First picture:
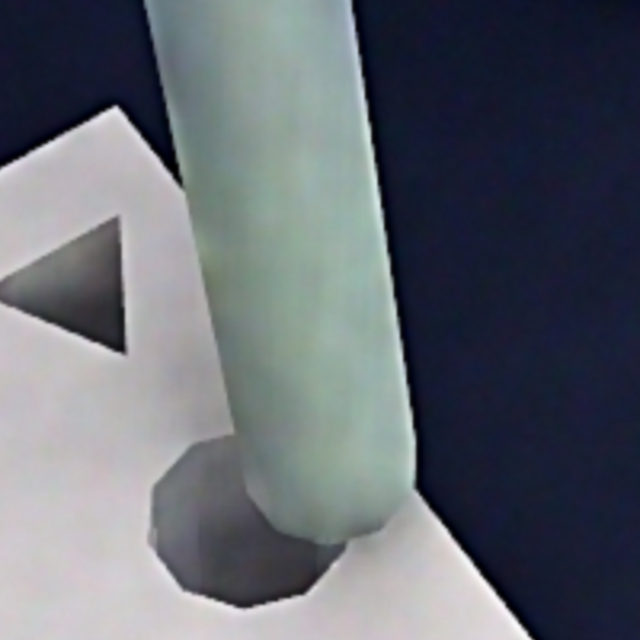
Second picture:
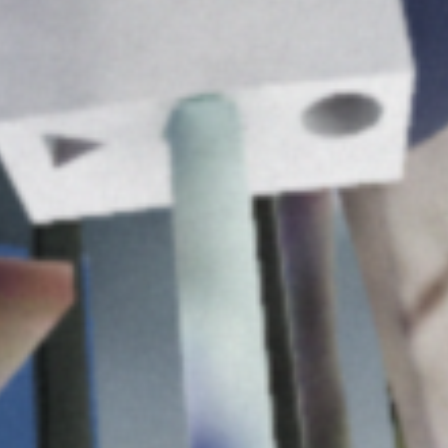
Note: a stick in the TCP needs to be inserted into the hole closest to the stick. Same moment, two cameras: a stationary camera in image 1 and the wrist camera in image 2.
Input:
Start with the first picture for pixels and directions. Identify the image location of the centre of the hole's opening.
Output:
(249, 518)

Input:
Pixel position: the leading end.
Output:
(331, 468)

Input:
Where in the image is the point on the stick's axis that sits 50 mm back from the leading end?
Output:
(267, 108)

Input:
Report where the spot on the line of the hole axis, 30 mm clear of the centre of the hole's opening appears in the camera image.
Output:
(239, 305)

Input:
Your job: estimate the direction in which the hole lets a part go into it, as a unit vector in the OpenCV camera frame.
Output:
[-0.03, 0.51, 0.86]

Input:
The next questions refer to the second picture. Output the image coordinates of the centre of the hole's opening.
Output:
(204, 130)

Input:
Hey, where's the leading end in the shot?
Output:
(205, 117)

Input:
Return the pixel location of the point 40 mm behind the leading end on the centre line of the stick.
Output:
(223, 342)

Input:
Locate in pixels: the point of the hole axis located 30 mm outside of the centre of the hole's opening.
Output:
(219, 285)

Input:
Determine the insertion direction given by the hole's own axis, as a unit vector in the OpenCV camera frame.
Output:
[-0.10, -0.95, 0.28]

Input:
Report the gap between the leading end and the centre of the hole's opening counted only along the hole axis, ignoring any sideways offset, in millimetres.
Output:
1.6 mm

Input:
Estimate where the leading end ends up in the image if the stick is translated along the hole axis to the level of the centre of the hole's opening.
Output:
(204, 109)

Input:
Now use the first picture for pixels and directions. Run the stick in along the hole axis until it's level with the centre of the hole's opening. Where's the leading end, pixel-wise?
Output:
(331, 478)

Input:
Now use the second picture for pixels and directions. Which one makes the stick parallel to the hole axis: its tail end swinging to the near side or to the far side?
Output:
Near side

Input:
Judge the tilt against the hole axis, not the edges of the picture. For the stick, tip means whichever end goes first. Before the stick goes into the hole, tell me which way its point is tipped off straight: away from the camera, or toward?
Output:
Toward

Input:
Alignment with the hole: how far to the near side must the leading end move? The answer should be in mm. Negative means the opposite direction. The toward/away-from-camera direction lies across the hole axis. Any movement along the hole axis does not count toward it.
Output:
-6.9

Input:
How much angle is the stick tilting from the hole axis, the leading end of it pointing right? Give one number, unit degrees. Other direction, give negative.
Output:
+1

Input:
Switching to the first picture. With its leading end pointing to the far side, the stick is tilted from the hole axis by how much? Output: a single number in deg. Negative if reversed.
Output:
+1

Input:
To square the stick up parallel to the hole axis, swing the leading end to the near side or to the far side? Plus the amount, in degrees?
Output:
Near side, 1°

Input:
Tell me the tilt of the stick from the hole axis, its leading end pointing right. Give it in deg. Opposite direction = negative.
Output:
+4

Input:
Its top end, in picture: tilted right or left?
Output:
left
